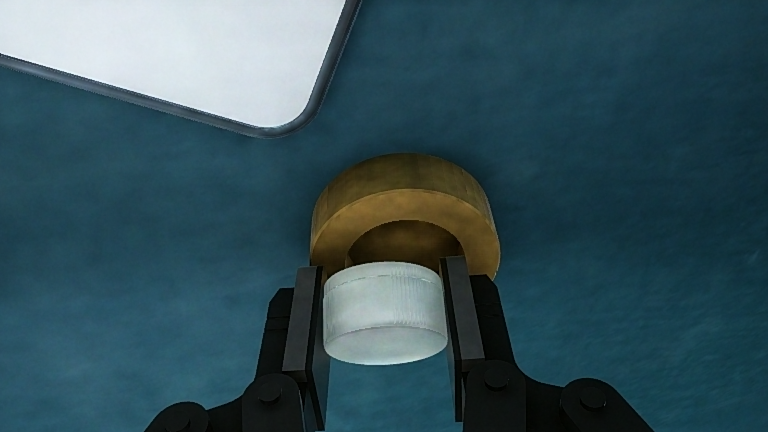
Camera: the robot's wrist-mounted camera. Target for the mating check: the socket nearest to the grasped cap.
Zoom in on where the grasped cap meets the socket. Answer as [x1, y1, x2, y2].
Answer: [220, 122, 530, 432]
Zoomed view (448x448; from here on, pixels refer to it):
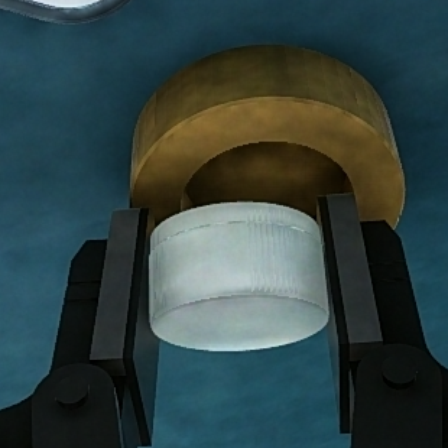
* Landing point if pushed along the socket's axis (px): x=233, y=208
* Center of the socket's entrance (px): x=267, y=207
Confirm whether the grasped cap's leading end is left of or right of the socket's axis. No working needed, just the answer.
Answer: Left
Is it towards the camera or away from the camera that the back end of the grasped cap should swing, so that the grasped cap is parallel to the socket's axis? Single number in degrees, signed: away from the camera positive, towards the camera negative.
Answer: -21
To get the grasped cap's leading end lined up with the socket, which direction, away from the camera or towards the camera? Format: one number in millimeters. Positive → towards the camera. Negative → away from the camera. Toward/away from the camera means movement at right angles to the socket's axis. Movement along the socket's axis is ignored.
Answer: -0.5
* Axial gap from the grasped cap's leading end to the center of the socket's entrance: 7.5 mm
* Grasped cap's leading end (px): x=235, y=237
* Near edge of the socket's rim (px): x=263, y=141
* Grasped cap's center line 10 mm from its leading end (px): x=238, y=289
